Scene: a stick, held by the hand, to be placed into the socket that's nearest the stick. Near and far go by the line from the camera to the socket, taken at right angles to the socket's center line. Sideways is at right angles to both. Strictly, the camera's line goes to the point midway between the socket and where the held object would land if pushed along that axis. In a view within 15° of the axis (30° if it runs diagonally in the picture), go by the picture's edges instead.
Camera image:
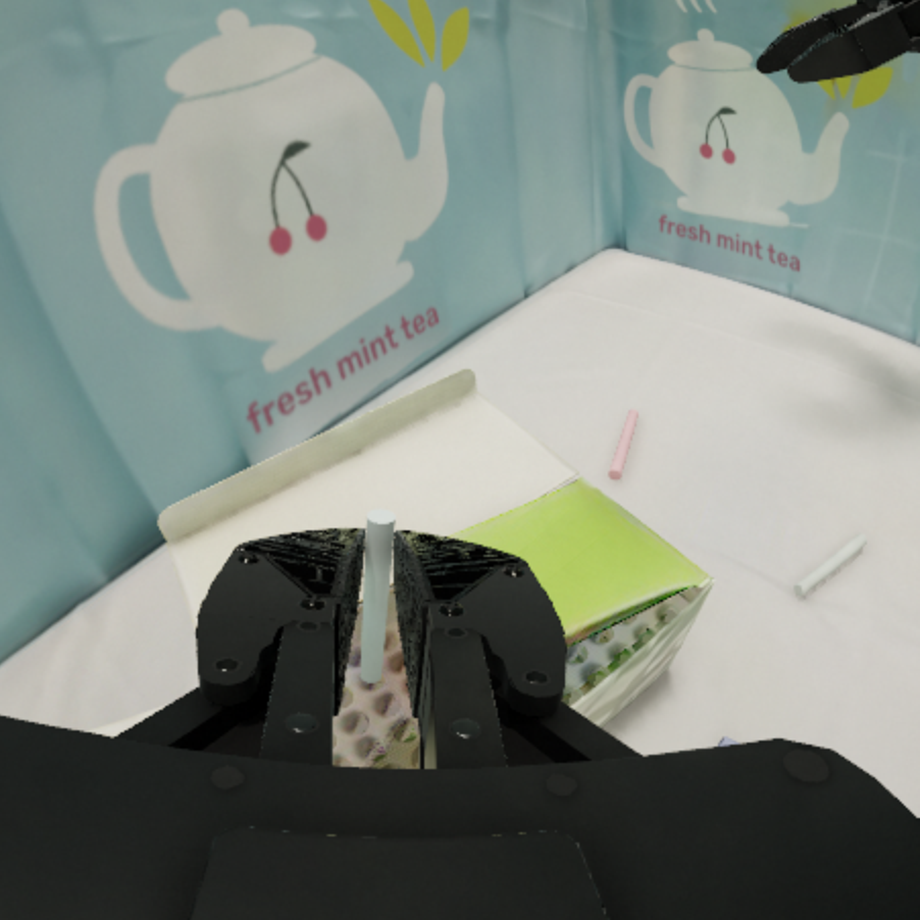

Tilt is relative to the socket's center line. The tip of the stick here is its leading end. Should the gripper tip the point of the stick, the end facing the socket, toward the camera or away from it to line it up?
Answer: Away from it
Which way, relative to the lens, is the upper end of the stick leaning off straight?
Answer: Away from the lens
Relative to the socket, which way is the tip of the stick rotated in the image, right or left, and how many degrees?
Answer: Left, 18 degrees
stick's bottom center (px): [370, 676]
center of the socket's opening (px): [373, 680]
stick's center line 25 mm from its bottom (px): [373, 628]
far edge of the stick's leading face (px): [367, 668]
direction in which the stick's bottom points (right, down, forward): [-0.07, 0.92, 0.39]
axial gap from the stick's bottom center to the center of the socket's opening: 4 mm
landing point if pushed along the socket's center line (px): [373, 681]
